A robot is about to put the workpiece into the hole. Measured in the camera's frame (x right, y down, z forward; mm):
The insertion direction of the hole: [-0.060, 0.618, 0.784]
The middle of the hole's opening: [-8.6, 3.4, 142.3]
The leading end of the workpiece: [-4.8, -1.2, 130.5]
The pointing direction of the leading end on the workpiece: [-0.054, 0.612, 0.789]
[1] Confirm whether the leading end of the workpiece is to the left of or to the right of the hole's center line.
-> right
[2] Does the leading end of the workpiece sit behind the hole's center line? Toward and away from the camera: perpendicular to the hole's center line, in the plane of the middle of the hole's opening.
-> no
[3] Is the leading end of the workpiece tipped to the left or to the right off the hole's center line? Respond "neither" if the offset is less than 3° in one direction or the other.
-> neither
